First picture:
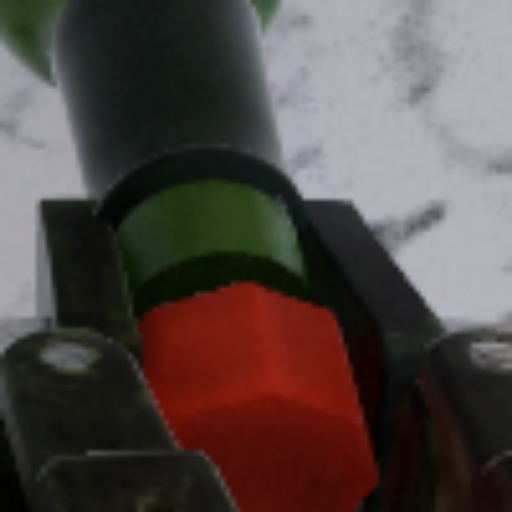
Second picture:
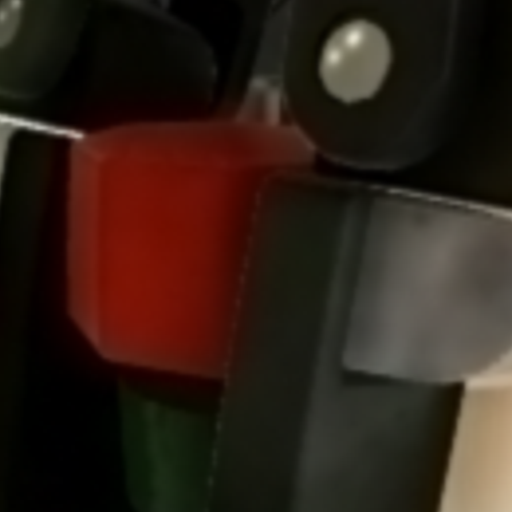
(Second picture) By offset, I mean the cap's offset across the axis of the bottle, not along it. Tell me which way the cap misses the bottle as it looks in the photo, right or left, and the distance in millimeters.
Left, 1.1 millimeters

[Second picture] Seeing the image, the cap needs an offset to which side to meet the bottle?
The right

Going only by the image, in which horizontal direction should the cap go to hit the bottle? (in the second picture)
Rightward

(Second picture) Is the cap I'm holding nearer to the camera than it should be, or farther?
It's nearer than it should be.
